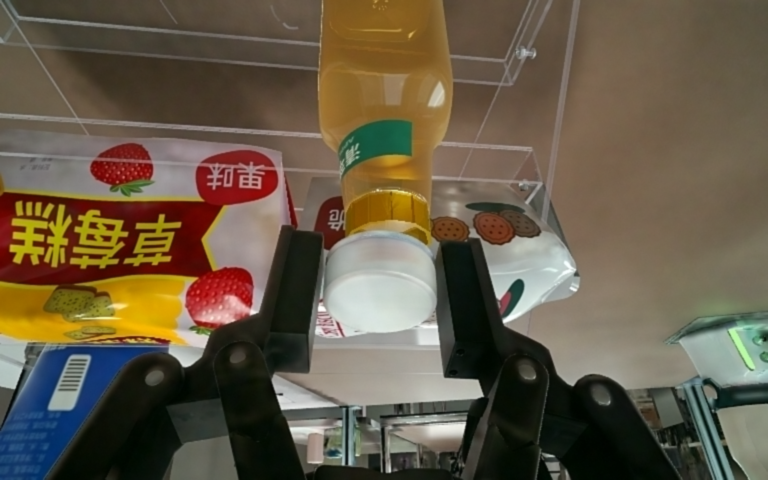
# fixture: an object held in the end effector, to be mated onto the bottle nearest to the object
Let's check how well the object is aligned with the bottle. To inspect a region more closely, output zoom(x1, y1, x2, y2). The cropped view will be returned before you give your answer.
zoom(290, 160, 470, 340)
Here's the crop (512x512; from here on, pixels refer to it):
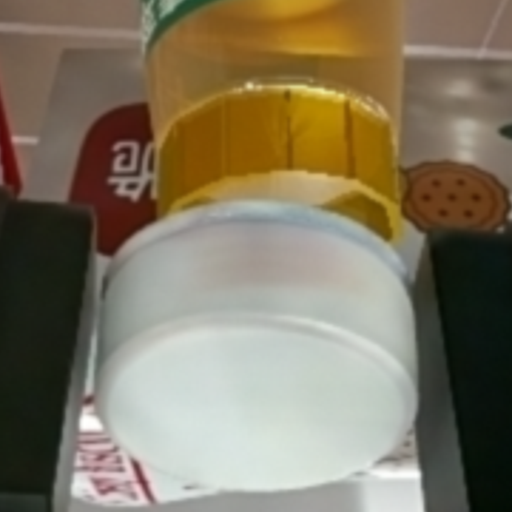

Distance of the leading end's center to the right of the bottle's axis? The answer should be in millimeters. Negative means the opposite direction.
-3

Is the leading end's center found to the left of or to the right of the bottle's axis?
left

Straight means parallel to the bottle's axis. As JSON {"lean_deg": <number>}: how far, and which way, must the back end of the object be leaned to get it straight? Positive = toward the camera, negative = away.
{"lean_deg": -12}

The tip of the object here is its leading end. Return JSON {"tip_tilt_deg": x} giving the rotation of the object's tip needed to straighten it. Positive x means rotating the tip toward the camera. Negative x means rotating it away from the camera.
{"tip_tilt_deg": 12}

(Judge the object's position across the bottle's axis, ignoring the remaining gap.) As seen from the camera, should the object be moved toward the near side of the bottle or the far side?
far
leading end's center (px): [257, 300]
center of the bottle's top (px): [280, 234]
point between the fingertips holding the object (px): [256, 250]
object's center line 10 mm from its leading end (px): [256, 366]
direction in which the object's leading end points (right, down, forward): [0.01, -0.76, 0.65]
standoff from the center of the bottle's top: 12 mm
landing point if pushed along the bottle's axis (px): [255, 215]
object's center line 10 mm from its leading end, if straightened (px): [258, 374]
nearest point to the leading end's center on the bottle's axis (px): [283, 317]
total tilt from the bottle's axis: 12°
